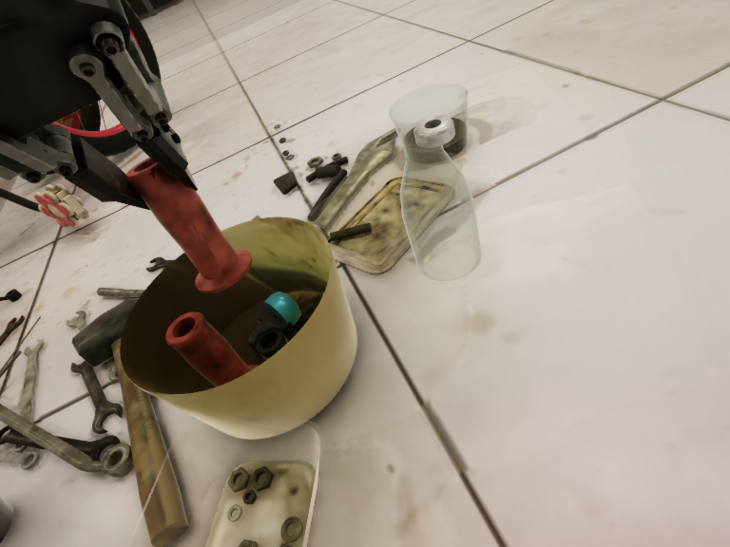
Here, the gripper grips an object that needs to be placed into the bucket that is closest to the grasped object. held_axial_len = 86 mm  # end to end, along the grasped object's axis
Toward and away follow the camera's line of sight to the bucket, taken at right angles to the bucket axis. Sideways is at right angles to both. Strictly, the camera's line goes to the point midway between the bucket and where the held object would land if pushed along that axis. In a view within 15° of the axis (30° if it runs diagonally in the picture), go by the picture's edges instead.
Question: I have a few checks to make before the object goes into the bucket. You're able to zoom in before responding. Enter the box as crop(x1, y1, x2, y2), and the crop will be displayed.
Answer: crop(30, 150, 390, 510)
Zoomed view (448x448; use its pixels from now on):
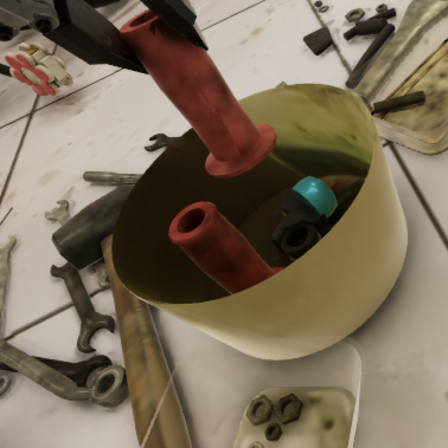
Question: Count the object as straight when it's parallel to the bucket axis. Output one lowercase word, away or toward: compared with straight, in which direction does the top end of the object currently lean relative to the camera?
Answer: away
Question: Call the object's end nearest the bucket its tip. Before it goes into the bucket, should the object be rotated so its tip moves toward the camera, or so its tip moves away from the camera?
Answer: It should be rotated so its tip moves away from the camera.
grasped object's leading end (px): (243, 152)
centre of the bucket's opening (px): (243, 176)
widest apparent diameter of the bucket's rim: 296 px
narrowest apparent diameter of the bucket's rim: 166 px
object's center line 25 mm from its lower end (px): (218, 118)
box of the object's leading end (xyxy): [208, 127, 277, 178]
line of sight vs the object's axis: 62°
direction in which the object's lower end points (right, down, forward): [0.33, 0.73, 0.60]
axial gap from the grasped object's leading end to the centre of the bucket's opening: 13.7 mm
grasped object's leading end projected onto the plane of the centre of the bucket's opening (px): (255, 168)
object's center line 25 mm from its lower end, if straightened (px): (218, 120)
